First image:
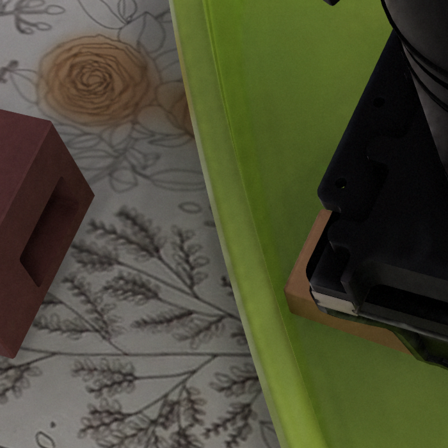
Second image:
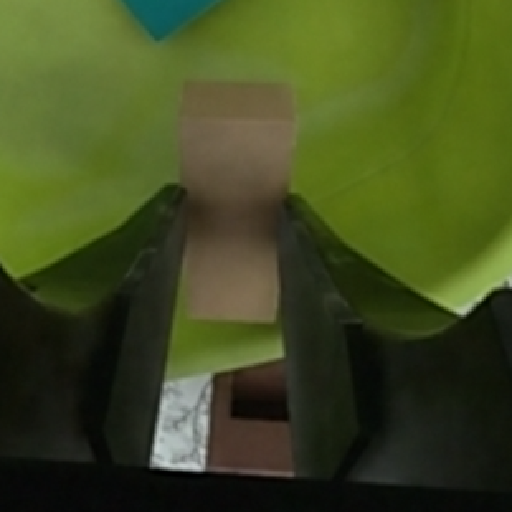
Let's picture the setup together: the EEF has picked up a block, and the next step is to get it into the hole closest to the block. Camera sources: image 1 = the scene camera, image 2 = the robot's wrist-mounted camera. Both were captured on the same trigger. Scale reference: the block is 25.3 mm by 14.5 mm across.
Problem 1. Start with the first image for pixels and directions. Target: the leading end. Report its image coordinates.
[304, 260]
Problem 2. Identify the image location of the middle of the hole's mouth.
[50, 231]
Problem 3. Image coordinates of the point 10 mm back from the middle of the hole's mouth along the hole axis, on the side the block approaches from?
[81, 240]
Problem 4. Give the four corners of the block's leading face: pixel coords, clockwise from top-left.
[320, 206], [326, 231], [288, 313], [281, 290]
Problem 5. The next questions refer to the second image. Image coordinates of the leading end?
[231, 299]
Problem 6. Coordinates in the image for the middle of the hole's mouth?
[265, 396]
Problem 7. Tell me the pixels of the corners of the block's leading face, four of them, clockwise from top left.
[190, 276], [274, 280], [275, 324], [186, 319]
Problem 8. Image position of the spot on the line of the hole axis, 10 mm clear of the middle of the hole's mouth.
[265, 386]
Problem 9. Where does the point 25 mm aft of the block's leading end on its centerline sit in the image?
[233, 245]
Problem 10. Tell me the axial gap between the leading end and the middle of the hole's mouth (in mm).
71.0
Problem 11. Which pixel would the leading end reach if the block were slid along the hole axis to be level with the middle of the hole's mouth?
[235, 390]
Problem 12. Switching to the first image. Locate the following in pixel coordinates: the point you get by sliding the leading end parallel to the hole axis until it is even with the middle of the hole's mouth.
[69, 200]
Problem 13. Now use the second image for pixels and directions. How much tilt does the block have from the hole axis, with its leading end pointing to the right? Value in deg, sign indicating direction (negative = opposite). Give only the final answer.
-1.9
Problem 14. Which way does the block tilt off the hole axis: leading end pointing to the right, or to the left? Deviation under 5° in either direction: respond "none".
none
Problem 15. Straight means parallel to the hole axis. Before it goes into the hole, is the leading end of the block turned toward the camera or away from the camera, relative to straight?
toward
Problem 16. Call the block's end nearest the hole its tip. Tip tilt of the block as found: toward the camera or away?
As found, the tip is tilted 6.6° toward the camera.
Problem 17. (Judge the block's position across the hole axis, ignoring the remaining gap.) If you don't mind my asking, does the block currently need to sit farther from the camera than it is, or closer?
closer
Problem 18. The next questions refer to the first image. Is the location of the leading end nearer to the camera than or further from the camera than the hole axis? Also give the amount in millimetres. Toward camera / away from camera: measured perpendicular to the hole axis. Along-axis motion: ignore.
6.1 mm further
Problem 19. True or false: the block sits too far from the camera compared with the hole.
True
